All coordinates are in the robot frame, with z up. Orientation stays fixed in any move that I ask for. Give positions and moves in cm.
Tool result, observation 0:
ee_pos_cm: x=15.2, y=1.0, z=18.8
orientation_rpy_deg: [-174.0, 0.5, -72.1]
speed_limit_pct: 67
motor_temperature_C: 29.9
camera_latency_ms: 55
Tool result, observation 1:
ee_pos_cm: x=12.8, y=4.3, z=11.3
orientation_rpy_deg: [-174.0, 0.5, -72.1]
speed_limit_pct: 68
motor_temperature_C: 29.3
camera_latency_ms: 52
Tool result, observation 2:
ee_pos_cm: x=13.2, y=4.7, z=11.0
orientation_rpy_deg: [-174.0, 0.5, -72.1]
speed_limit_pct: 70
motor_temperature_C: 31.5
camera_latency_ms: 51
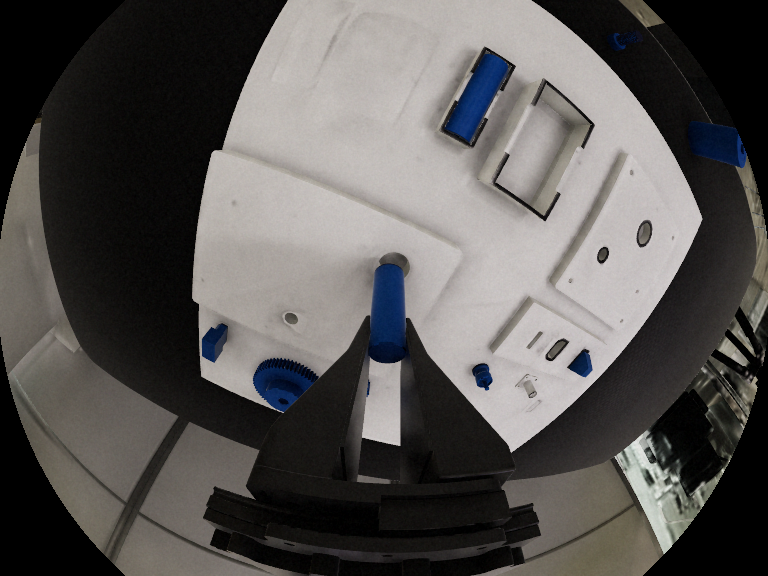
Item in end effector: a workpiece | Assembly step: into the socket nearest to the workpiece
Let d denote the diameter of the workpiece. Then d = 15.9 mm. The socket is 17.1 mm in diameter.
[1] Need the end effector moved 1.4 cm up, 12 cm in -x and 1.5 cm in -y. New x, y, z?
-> x=1.2, y=3.2, z=12.4
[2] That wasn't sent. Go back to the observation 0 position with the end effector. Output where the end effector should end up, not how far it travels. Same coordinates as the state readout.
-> x=15.2, y=1.0, z=18.8
